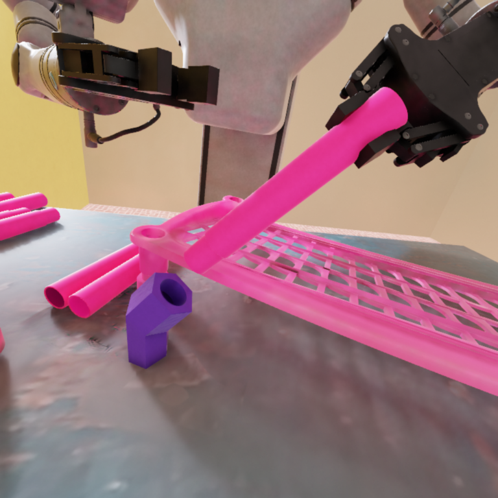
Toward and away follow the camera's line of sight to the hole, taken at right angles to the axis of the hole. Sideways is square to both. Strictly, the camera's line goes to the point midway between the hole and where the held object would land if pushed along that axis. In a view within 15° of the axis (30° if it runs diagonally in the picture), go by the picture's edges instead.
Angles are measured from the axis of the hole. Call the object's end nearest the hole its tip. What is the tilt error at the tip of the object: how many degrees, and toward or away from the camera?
4° toward the camera

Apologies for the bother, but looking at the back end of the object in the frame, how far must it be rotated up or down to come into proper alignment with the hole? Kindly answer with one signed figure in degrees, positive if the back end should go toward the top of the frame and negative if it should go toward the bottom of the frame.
+3°

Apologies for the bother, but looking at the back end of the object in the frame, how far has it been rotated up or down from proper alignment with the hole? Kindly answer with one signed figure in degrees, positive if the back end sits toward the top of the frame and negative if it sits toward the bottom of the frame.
-3°

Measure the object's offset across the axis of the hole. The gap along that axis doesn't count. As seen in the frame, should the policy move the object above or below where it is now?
Below

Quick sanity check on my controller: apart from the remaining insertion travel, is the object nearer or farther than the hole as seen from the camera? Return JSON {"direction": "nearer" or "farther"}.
{"direction": "farther"}

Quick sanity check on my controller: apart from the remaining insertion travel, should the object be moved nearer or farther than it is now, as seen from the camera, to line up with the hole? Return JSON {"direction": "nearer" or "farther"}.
{"direction": "nearer"}

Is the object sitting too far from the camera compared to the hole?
Yes
